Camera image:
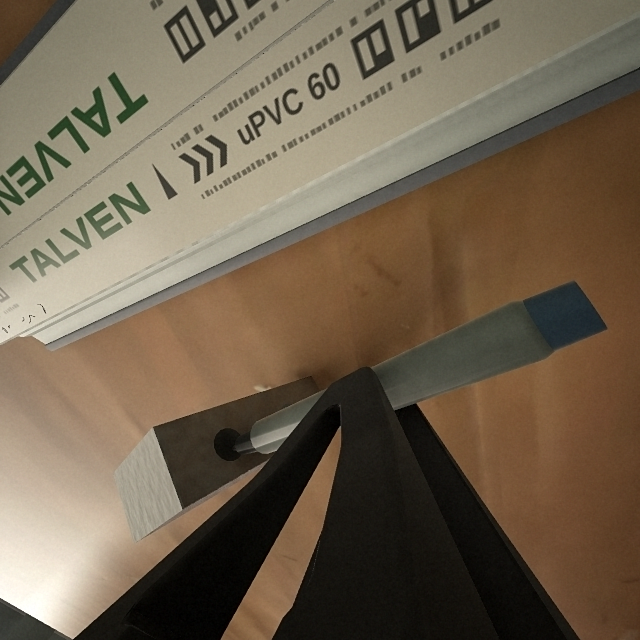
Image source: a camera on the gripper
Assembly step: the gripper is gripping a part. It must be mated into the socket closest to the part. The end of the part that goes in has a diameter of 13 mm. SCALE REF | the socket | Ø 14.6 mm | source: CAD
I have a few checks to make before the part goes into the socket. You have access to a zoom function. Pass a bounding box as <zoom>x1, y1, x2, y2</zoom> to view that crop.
<zoom>180, 380, 300, 500</zoom>
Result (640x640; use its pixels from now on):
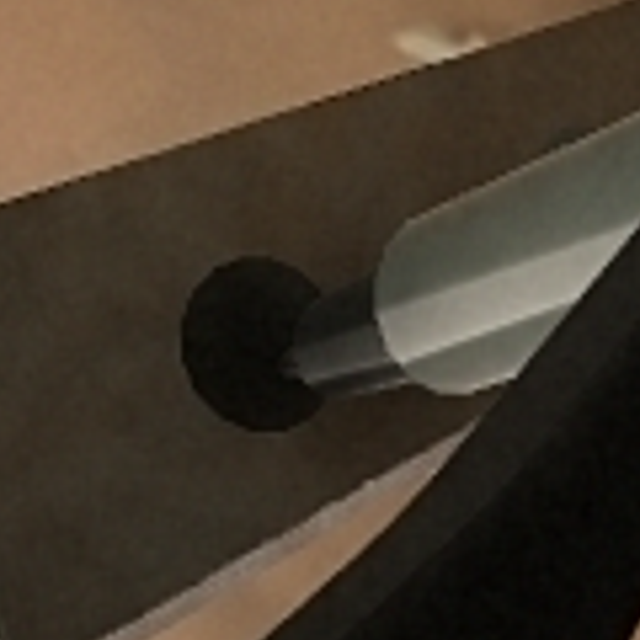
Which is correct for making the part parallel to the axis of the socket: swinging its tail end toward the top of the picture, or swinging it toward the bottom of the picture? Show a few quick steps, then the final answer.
Leading end at (286, 366)
30 mm back along its center line: (497, 280)
If it were straight, that would be at (485, 209)
The difference has a component of 62.4 px toward the bottom of the picture
At about 13.82 px/mm, that's 62.4 / 13.82 = 4.5 mm
Its tail end leans asin(4.5 / 30) = 9° that way, so its leading end points toward the top of the picture
So: Up
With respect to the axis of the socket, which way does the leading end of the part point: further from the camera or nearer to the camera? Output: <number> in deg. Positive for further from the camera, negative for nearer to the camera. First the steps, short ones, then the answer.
Leading end at (286, 366)
30 mm back along its center line: (497, 280)
If it were straight, that would be at (485, 209)
The difference has a component of 26.8 px nearer to the camera
At about 10.77 px/mm, that's 26.8 / 10.77 = 2.5 mm
Its tail end leans asin(2.5 / 30) = 5° that way, so its leading end points further from the camera
So: 5
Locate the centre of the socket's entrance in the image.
(263, 341)
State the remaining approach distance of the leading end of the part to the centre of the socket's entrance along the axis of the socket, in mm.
1.5 mm
